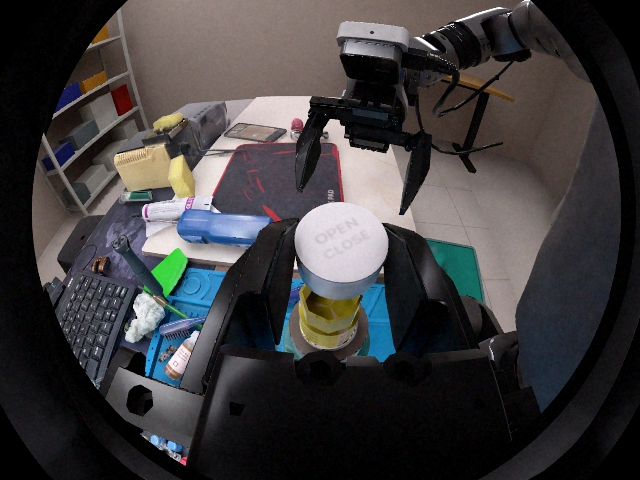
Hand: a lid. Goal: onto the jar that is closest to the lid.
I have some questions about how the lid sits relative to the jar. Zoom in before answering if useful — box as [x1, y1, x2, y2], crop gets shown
[260, 210, 440, 390]
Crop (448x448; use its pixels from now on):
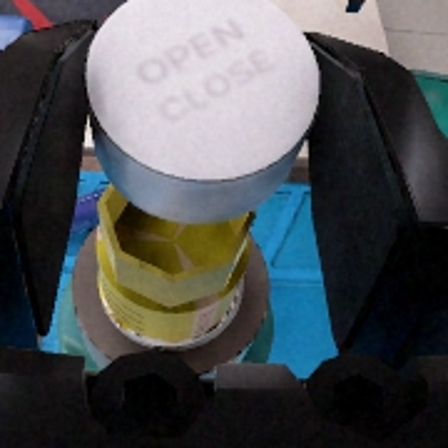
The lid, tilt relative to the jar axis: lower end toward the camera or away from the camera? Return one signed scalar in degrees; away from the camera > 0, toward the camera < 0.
9
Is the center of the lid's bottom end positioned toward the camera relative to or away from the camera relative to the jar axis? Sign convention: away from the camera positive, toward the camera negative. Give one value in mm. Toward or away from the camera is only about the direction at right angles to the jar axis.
4.2
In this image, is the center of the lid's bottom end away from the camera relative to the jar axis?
yes
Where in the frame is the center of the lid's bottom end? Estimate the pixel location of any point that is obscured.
(196, 125)
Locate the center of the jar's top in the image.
(176, 208)
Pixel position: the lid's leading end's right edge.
(298, 137)
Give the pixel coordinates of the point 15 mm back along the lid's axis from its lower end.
(203, 77)
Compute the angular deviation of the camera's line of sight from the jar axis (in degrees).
28°
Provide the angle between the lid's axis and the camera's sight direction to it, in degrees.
28°
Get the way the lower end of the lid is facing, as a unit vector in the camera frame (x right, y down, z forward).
[0.00, 0.53, 0.85]
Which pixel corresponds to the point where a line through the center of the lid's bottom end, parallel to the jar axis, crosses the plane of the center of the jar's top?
(187, 190)
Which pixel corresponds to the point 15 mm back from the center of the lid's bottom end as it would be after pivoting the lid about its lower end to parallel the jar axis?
(203, 65)
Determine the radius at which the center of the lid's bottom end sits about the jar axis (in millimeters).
4.5 mm
